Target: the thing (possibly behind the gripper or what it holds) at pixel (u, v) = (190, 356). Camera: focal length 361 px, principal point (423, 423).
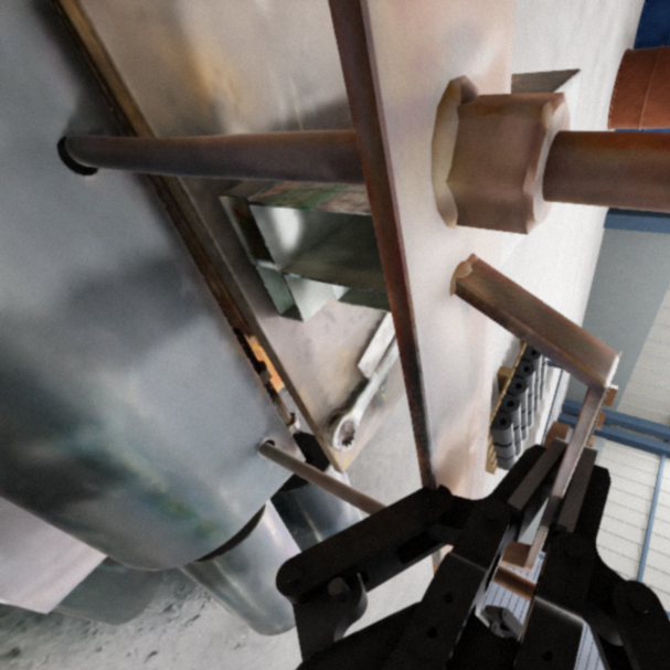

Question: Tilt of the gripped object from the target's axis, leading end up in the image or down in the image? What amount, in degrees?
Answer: up, 1°
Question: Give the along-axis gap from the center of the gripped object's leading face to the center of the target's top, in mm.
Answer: 3.0 mm
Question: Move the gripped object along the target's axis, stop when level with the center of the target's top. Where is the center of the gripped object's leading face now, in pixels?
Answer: (195, 344)
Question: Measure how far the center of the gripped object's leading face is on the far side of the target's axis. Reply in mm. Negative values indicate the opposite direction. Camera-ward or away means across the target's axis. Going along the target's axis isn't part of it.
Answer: +0.4
